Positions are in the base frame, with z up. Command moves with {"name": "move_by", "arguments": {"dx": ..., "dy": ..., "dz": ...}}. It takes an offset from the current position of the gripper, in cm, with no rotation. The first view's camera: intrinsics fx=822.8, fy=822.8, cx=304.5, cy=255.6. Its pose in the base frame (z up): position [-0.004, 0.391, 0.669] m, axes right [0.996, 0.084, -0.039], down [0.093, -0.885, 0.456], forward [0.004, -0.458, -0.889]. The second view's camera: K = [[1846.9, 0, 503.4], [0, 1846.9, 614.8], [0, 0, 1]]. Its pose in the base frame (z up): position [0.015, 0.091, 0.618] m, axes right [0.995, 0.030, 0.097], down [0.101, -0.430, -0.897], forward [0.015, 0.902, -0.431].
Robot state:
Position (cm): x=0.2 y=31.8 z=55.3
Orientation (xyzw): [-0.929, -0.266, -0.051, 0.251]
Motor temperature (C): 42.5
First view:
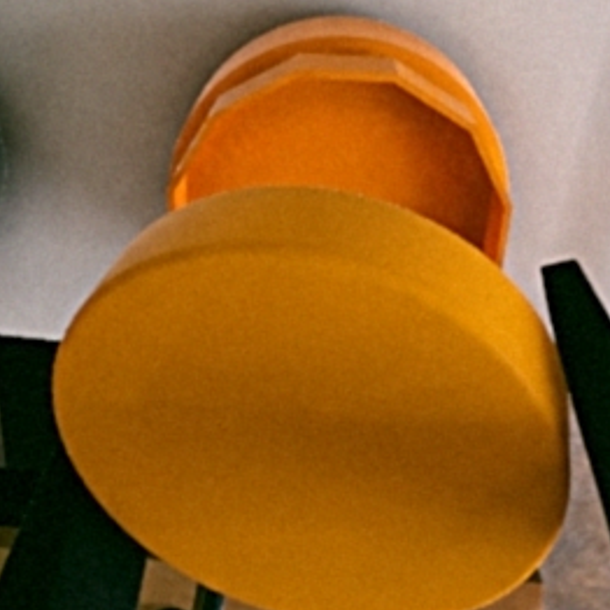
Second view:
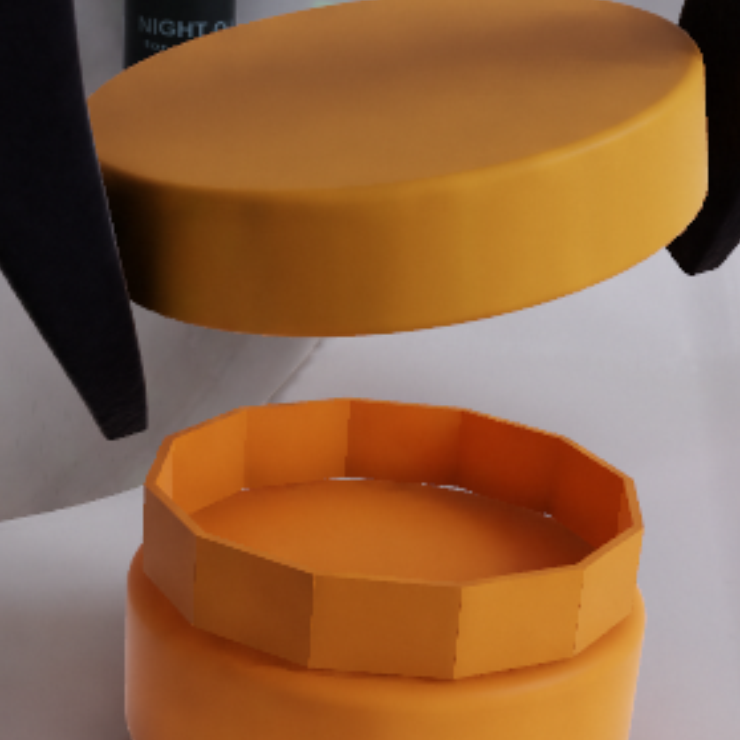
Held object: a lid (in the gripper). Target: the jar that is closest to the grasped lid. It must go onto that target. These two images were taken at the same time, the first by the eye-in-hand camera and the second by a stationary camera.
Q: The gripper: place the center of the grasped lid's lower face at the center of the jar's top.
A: {"name": "move_by", "arguments": {"dx": 0.2, "dy": 0.8, "dz": -3.8}}
